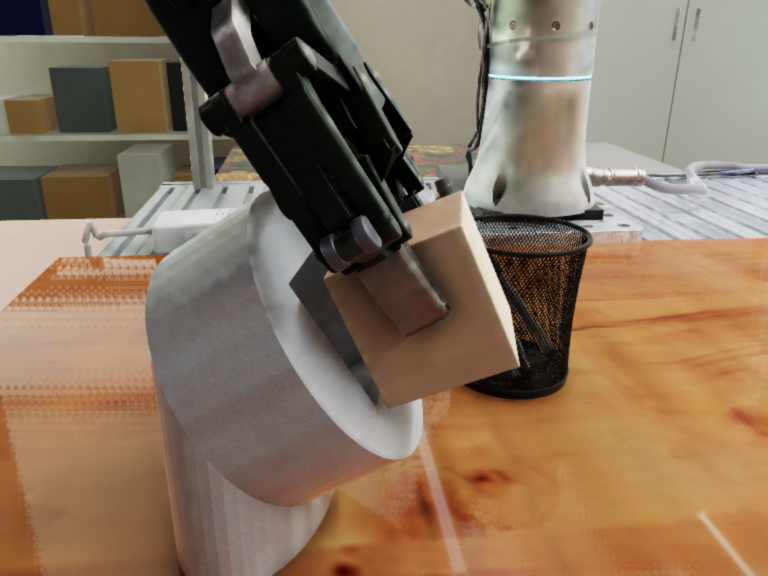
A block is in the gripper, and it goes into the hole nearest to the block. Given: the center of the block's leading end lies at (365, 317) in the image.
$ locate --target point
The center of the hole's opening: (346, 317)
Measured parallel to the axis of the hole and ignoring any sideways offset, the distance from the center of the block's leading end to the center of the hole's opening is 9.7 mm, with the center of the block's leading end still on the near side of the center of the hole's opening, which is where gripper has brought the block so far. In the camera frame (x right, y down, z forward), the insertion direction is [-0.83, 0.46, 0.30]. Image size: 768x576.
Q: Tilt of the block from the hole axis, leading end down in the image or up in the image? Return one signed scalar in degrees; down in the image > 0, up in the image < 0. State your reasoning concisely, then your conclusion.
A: Leading end at (365, 317)
50 mm back along its center line: (470, 279)
If it were straight, that would be at (463, 264)
The difference has a component of 16.8 px down in the image
At about 2.34 px/mm, that's 16.8 / 2.34 = 7.2 mm
Its back end leans asin(7.2 / 50) = 8° that way, so its leading end points up in the image
=> -8
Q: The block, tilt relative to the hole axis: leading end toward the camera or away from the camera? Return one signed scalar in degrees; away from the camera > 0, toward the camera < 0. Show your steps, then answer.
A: If it were straight, the block would be seen about 70° from end-on
It's seen about 73° from end-on
Its back end leans 73 - 70 = 3° away from the camera, so its leading end points toward the camera
=> -3
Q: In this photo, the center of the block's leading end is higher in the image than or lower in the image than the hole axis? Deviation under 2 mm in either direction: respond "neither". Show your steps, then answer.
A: Leading end at (365, 317), hole at (346, 317)
Gap along the axis ≈ 9.7 mm
Pushed straight in, it lands at (348, 327)
Its miss has a component of 8.9 px down in the image
Scale that way ≈ 2.2 px/mm
Offset = 8.9 / 2.2 = 4.0 mm
=> lower
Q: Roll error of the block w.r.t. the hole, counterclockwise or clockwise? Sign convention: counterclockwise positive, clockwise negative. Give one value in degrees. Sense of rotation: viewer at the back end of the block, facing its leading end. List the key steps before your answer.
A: Across its leading end, its midline runs from (335, 255) to (394, 375)
Matched to the hole, that would run from (335, 255) to (394, 376)
So it's rolled about 0°
=> 0
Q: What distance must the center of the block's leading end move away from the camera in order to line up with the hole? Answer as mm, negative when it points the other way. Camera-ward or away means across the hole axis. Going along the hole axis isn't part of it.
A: 3.6
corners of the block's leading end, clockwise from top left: (346, 235), (399, 347), (387, 410), (322, 279)
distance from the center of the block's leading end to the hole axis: 5.4 mm
